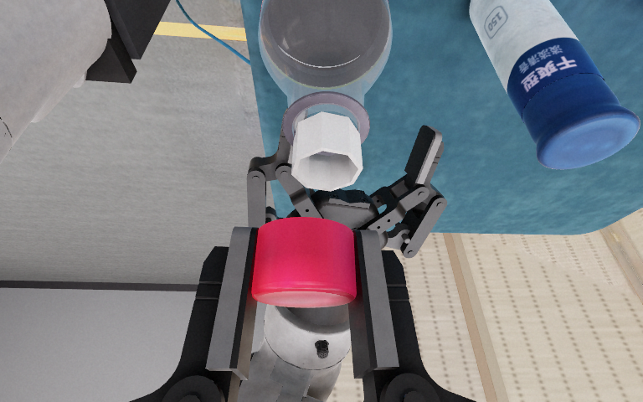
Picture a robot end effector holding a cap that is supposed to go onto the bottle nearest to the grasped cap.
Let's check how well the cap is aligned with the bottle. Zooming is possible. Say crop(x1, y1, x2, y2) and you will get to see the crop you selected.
crop(210, 100, 470, 360)
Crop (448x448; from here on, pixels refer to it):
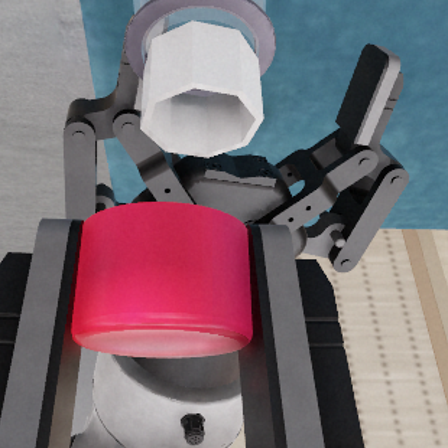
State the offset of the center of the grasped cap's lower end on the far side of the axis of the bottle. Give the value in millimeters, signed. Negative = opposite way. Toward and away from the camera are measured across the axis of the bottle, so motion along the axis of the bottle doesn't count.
3.2
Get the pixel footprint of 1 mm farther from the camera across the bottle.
3.1
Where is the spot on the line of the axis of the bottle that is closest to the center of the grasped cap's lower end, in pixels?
(202, 228)
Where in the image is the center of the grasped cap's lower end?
(165, 236)
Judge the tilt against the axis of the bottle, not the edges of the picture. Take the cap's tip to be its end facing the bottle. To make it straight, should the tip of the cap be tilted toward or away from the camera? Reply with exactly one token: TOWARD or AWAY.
AWAY
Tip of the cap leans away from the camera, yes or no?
No
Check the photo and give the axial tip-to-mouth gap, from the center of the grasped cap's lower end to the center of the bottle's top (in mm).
23.1 mm
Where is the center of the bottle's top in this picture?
(201, 123)
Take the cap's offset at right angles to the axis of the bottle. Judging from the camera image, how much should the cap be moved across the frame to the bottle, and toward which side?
6.6 mm toward the right
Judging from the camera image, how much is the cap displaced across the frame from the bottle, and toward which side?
6.6 mm toward the left
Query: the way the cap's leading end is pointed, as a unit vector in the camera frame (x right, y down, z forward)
[0.01, -0.89, 0.46]
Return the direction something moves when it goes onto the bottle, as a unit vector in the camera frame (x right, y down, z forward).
[0.00, -0.85, 0.53]
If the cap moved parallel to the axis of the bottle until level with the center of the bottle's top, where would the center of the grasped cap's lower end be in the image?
(168, 132)
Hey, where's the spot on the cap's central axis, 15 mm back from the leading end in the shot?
(162, 320)
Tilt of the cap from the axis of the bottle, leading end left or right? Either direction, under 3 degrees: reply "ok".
ok
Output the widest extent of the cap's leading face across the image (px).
167 px
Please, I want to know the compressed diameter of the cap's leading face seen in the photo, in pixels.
60 px
